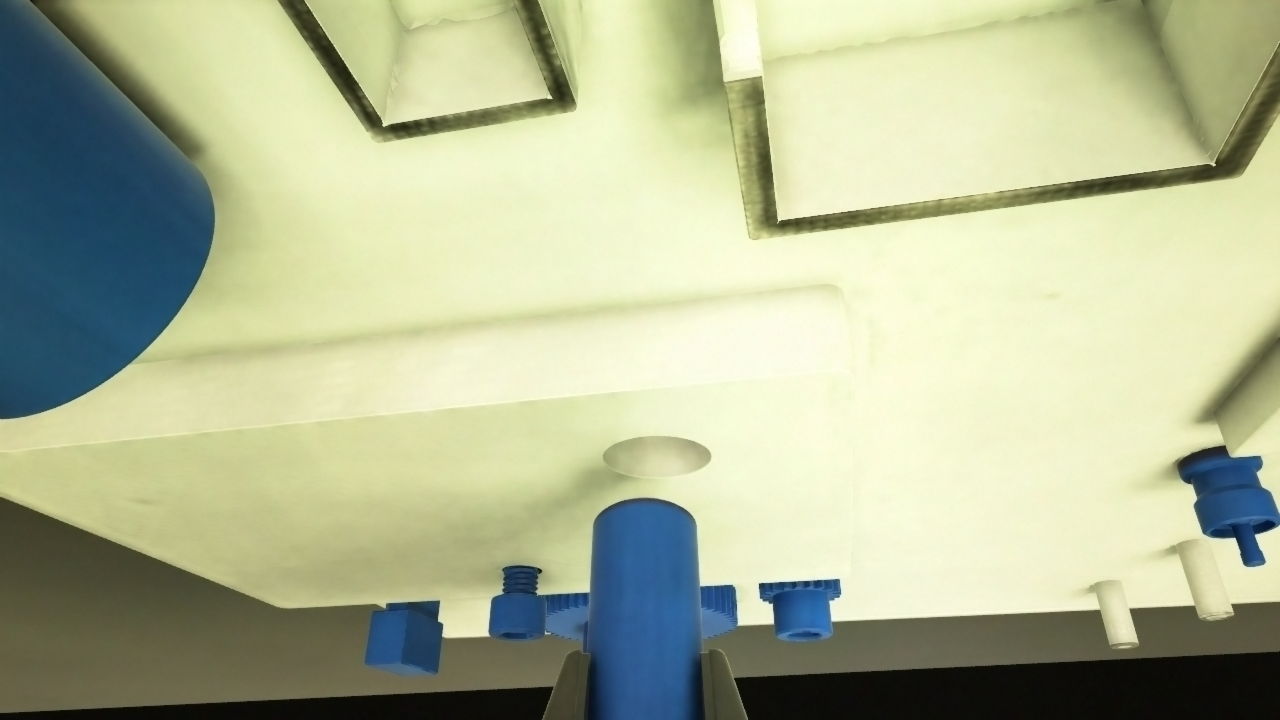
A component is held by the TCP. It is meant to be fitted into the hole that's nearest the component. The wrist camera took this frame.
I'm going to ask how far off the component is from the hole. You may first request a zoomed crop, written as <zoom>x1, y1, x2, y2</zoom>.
<zoom>400, 270, 850, 720</zoom>
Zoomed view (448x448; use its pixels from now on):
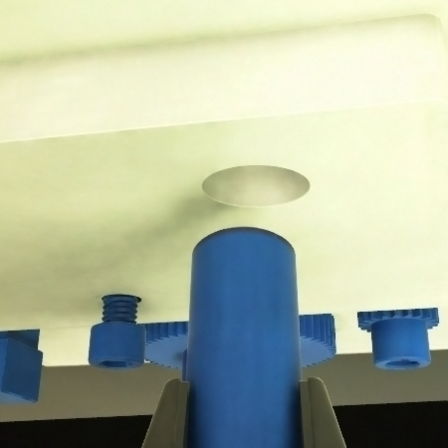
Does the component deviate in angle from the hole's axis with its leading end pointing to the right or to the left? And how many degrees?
0 deg
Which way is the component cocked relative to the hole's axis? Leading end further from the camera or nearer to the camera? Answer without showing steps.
Further
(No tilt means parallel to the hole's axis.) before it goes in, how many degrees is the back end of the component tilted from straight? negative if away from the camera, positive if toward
+16°
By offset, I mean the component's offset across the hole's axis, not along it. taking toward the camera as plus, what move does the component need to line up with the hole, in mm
-3.0 mm
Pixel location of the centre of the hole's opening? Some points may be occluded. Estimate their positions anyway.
(255, 188)
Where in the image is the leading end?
(243, 255)
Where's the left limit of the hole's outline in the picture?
(201, 188)
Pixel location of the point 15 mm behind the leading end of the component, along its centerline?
(244, 346)
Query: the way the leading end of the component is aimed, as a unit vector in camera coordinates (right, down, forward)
[0.00, -0.71, 0.71]
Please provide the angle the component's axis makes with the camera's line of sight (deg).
56 deg
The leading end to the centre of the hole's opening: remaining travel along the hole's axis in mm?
12.1 mm
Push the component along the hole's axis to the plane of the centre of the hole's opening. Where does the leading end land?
(243, 180)
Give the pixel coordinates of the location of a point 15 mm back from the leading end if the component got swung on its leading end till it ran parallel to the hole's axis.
(244, 356)
